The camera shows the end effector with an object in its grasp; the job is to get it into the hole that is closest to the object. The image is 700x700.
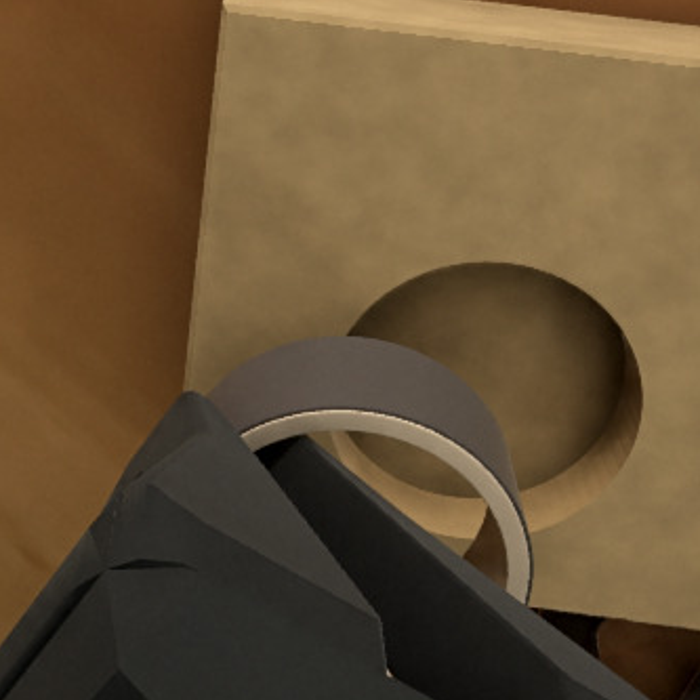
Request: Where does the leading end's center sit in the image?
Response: (343, 484)

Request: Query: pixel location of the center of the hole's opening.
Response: (482, 405)

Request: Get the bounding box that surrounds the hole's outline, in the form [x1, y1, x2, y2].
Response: [327, 262, 641, 538]

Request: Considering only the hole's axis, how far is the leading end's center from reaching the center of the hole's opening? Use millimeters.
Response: 17.4 mm

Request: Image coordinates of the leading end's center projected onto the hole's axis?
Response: (498, 471)

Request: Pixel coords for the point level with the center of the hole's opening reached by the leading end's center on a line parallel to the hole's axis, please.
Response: (342, 418)

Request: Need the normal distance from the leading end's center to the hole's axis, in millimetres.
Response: 20.4 mm
